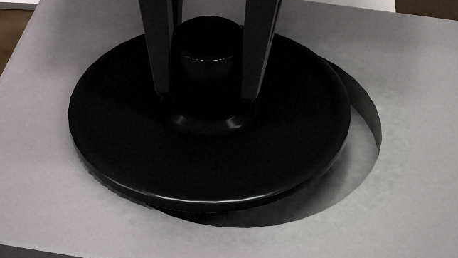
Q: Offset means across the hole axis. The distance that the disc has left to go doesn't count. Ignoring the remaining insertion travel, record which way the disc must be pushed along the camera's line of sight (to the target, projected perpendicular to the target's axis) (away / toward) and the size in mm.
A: Toward, 3.2 mm
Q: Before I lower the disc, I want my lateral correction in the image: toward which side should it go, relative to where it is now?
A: The right.
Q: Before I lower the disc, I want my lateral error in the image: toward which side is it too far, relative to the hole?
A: The left.
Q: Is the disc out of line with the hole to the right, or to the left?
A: left
